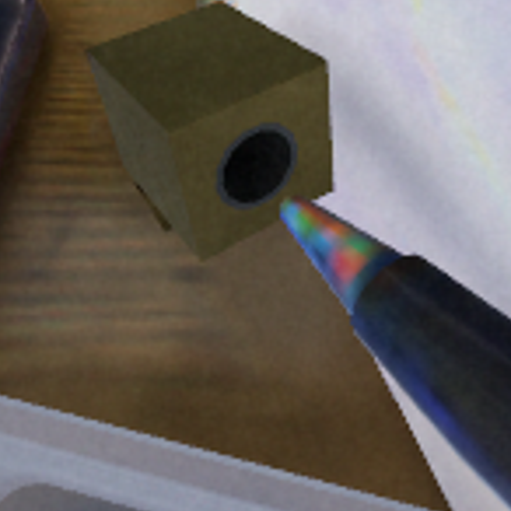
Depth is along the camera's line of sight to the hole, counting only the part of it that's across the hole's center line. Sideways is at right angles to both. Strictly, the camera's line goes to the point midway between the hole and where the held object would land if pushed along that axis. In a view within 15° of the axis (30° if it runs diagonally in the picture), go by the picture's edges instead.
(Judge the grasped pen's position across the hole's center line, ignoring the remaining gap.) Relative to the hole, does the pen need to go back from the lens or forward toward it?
Back from the lens, 4.1 mm.
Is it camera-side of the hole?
Yes.
